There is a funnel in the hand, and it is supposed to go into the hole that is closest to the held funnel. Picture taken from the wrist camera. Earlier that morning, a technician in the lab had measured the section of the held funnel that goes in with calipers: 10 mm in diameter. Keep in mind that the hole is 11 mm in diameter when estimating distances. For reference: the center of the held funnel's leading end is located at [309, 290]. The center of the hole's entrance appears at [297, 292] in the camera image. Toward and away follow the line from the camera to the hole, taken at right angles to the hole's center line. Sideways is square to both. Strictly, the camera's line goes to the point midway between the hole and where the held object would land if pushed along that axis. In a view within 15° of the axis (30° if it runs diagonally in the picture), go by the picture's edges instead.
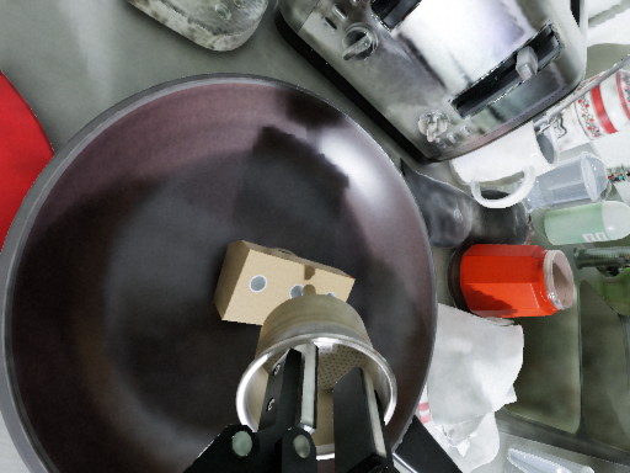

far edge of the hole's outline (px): [301, 295]
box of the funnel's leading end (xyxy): [302, 284, 315, 296]
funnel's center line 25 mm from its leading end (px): [310, 309]
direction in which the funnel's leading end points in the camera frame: [-0.06, -0.31, 0.95]
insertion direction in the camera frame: [-0.50, -0.24, 0.83]
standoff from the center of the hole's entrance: 8.9 mm
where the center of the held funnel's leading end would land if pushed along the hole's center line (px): [303, 285]
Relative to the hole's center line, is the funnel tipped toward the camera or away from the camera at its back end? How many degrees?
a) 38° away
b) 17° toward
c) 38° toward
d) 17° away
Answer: b
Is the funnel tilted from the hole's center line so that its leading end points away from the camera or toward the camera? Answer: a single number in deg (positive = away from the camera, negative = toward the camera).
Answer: 17
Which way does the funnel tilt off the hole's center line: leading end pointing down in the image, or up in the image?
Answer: up
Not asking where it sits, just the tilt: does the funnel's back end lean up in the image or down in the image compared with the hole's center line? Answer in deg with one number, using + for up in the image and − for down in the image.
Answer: -21
